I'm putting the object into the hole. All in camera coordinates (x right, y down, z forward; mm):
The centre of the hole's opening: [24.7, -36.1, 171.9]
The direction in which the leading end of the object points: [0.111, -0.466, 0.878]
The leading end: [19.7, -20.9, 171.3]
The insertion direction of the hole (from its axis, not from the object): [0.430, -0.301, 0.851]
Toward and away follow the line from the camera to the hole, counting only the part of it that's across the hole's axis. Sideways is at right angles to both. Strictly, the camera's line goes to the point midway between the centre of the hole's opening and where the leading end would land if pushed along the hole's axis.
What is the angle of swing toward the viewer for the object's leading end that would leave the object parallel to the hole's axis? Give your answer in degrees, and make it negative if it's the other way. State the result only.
+12.5

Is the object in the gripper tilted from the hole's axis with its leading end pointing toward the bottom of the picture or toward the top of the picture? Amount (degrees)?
Up, 16.7 deg

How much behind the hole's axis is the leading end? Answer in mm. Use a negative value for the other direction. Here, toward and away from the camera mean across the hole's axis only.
+9

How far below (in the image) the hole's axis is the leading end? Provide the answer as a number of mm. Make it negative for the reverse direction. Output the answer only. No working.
+11
